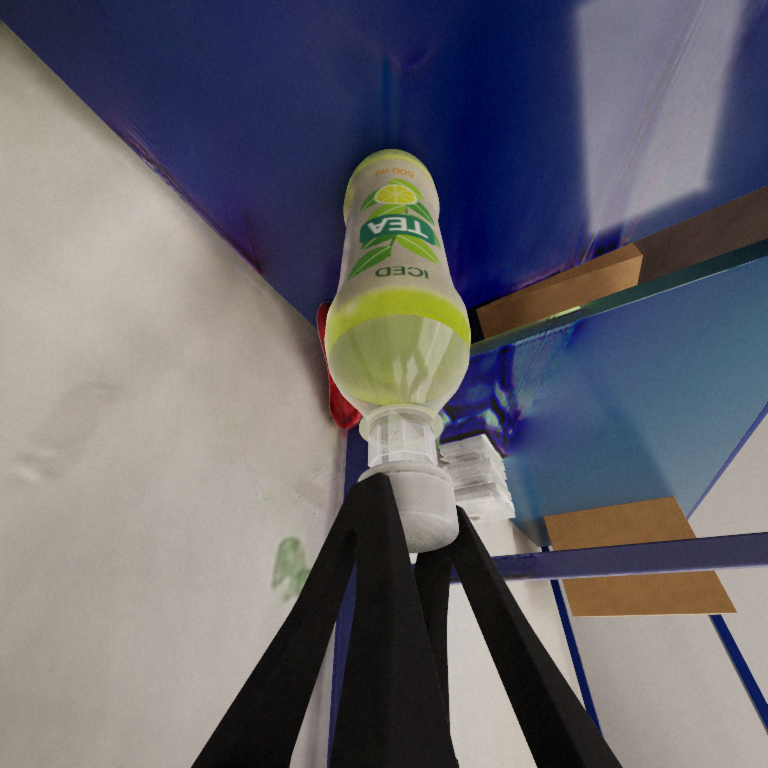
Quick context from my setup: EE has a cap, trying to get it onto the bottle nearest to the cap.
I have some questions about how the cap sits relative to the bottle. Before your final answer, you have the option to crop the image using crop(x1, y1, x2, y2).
crop(300, 410, 490, 600)
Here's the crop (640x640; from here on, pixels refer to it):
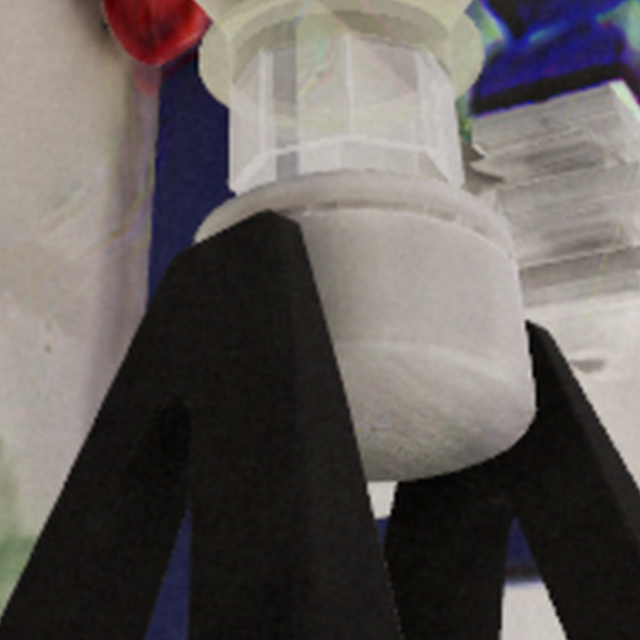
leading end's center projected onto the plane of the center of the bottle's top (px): (347, 166)
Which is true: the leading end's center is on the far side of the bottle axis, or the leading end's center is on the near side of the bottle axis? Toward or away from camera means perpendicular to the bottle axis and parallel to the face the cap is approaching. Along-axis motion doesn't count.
near side
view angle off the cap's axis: 62°
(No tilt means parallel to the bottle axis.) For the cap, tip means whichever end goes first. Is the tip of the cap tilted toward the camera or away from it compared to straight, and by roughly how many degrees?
Away from the camera, 9°
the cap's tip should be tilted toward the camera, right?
yes
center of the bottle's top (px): (346, 185)
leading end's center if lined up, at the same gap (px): (351, 273)
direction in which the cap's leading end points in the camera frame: [0.01, -0.70, 0.72]
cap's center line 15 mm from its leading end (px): (358, 416)
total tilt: 9°
